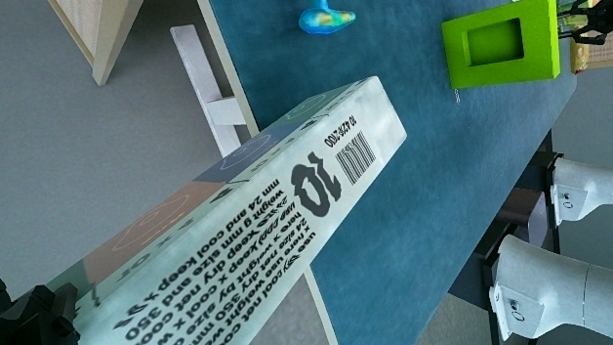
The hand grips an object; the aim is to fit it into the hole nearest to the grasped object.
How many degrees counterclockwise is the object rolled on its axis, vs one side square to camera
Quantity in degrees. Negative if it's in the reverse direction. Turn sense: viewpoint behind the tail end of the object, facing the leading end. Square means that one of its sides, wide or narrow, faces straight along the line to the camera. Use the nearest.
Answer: -22
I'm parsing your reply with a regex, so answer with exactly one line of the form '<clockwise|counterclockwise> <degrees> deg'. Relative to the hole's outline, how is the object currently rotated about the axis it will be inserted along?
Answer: counterclockwise 6 deg
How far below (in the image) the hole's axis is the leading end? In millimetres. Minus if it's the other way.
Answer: 4
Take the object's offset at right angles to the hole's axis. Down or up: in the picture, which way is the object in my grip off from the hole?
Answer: down
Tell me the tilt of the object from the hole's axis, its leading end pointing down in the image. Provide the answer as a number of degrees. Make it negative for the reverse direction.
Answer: -12
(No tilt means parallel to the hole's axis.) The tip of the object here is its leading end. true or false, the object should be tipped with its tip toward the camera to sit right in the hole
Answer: true
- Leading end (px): [356, 114]
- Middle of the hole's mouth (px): [490, 44]
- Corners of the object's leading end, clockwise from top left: [311, 96], [380, 73], [408, 135], [338, 144]
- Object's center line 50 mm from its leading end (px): [315, 152]
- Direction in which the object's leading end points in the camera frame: [0.55, -0.54, 0.64]
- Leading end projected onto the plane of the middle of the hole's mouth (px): [492, 46]
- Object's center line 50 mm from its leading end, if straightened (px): [305, 140]
